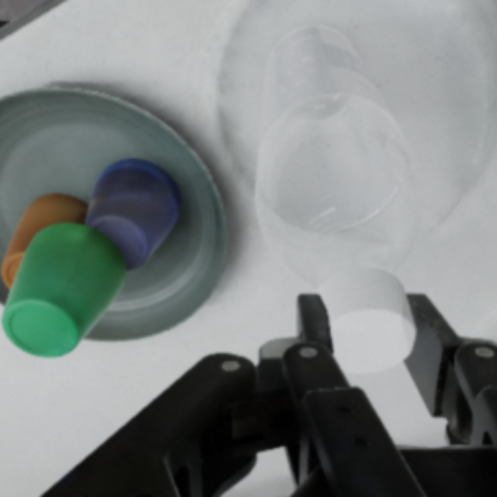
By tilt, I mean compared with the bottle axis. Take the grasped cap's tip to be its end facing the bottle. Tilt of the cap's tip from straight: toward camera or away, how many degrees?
Toward, 8.0°

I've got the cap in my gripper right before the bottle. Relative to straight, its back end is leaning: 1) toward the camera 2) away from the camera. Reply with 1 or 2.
2

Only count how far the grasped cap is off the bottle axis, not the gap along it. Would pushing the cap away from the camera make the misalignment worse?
Yes

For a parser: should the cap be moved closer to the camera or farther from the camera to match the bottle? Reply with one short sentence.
It should be moved closer to the camera.
